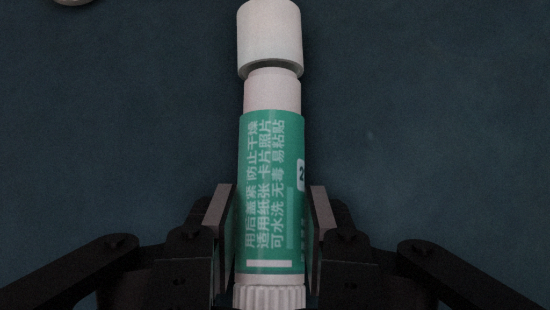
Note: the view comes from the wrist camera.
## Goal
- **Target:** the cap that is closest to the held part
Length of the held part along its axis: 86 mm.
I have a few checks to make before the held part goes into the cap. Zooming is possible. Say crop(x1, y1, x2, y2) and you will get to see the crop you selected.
crop(110, 0, 390, 280)
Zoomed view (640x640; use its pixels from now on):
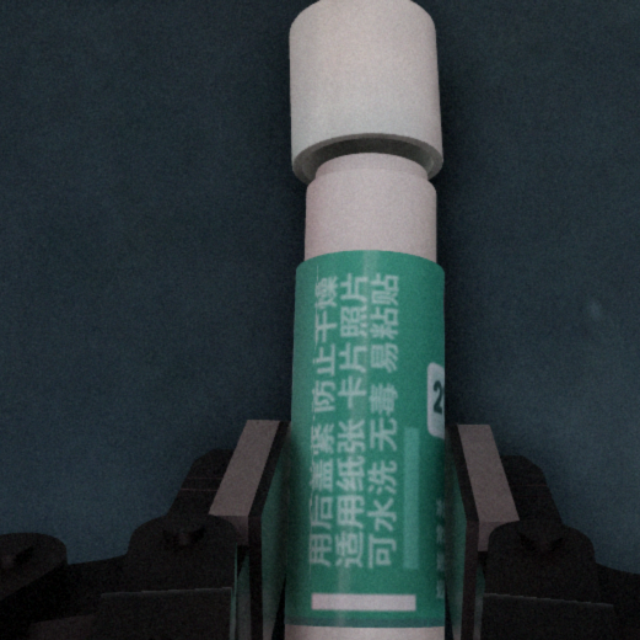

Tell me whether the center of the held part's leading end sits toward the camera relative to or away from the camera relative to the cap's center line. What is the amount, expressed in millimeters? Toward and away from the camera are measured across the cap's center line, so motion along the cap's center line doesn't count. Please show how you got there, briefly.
Leading end at (371,175), cap at (367,167)
Gap along the axis ≈ 1.6 mm
Pushed straight in, it lands at (371,166)
Its miss has a component of 0.0 px away from the camera
Scale that way ≈ 2.48 px/mm
Offset = 0.0 / 2.48 = 0.0 mm
Final answer: 0.0 mm

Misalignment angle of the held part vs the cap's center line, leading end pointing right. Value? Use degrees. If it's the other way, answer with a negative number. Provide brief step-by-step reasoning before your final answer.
Leading end at (371,175)
50 mm back along its center line: (367,478)
If it were straight, that would be at (384,478)
The difference has a component of 17.1 px left
At about 6.48 px/mm, that's 17.1 / 6.48 = 2.6 mm
Its back end leans asin(2.6 / 50) = 3° that way, so its leading end points right
Final answer: +3

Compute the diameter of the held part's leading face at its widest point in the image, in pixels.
112 px

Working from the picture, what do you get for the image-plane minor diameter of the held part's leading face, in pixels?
45 px

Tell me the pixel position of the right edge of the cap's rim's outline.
(433,164)

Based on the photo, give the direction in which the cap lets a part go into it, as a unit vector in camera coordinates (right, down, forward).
[-0.04, -0.97, 0.23]

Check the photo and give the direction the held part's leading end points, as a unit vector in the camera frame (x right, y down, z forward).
[0.01, -0.97, 0.22]
